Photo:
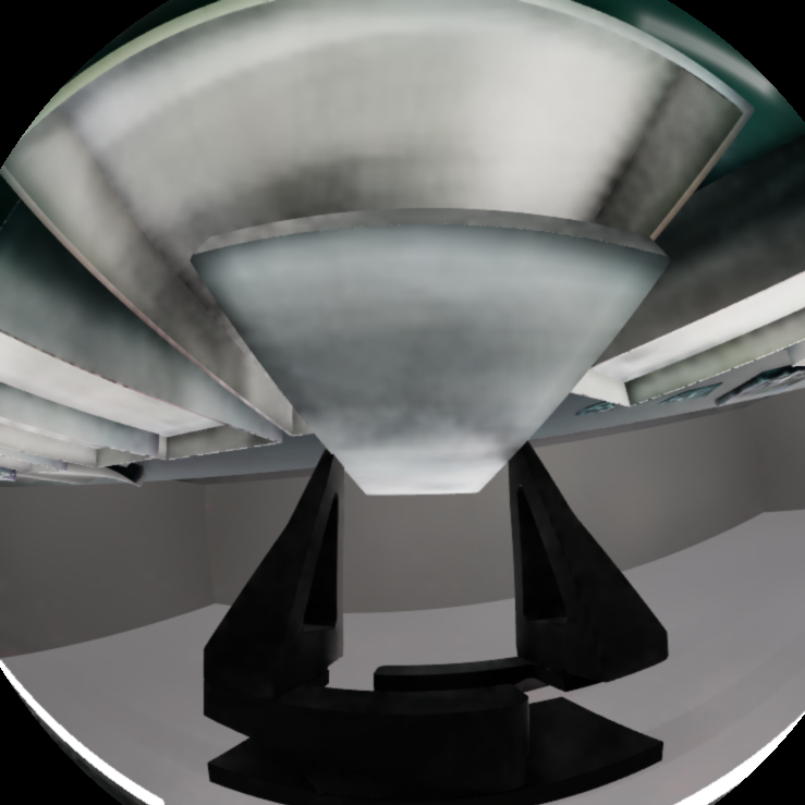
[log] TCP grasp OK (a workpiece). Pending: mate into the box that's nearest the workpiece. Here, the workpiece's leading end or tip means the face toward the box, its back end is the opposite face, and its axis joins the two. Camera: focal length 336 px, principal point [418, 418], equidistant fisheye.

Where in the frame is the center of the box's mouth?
[386, 352]
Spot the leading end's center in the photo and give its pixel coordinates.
[426, 437]
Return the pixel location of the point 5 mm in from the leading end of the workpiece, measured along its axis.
[426, 452]
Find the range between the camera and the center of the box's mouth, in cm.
9.8 cm
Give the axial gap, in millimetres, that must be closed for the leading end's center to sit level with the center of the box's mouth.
22.8 mm
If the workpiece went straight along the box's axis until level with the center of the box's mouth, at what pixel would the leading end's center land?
[418, 371]
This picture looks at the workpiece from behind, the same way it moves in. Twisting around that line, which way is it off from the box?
Counterclockwise.
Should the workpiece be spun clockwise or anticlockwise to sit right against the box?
clockwise
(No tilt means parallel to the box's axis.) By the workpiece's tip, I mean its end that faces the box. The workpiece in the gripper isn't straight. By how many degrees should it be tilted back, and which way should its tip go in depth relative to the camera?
7.7°, tip toward the camera
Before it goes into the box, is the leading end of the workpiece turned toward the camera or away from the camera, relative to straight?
away
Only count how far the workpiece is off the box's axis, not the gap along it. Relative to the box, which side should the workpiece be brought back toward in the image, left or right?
Left
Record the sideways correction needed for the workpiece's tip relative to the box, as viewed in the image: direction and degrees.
Left, 5.3°
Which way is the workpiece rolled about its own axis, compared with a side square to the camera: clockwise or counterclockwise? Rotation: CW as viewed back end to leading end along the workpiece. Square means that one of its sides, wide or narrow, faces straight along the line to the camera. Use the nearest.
Clockwise
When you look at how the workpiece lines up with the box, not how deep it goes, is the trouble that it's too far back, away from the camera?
Yes
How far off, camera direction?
16.4 mm too far from the camera.
